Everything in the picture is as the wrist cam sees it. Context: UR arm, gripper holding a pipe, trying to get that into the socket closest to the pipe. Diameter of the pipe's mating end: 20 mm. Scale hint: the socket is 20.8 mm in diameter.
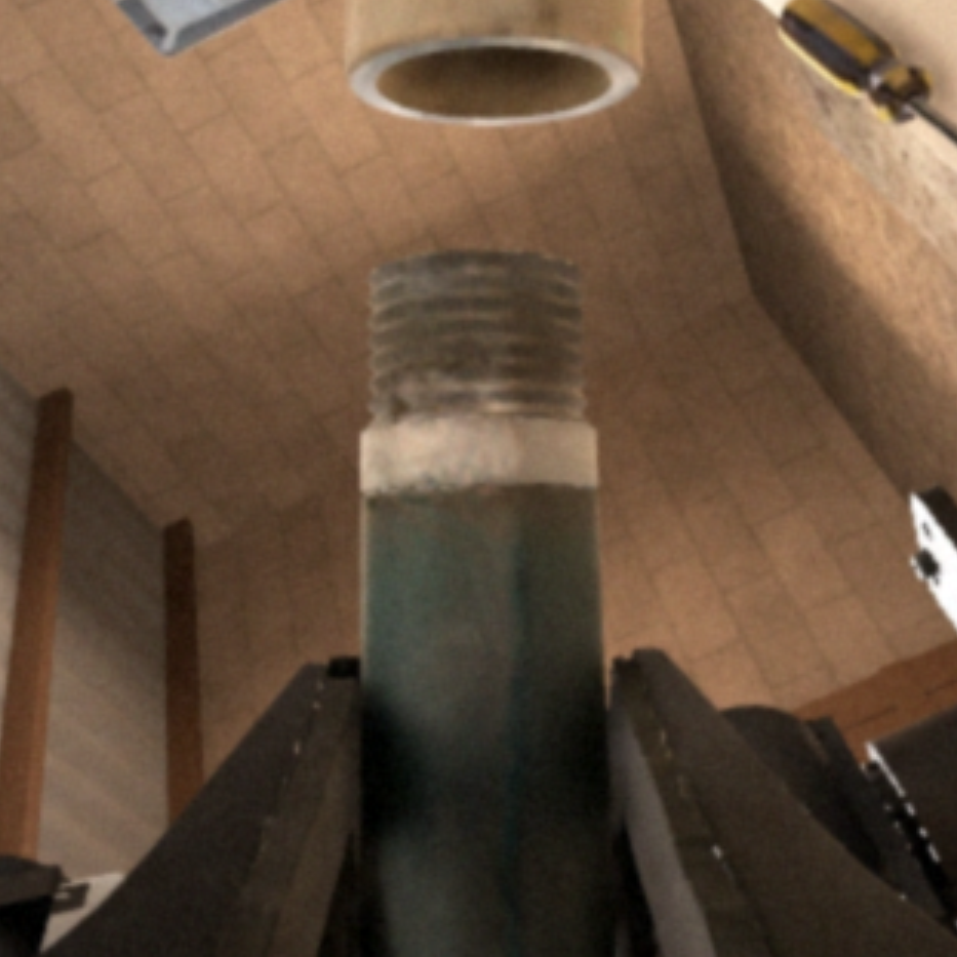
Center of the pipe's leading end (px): (475, 277)
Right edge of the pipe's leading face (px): (582, 275)
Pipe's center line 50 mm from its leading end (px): (486, 850)
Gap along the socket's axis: 1.76 cm
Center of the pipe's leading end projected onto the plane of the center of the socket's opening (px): (473, 91)
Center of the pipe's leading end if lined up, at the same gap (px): (495, 274)
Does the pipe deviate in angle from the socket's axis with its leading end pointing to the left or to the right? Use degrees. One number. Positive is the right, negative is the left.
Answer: -1
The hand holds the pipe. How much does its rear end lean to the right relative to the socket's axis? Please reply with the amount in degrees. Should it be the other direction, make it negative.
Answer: 1
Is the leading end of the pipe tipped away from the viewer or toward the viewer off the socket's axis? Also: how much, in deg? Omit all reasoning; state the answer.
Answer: Away, 7°
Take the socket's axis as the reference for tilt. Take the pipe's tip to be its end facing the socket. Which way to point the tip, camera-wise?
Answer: Toward the camera.
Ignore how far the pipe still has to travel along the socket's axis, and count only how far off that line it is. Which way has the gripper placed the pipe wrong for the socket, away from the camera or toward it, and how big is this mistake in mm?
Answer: Away from the camera, 1.6 mm.
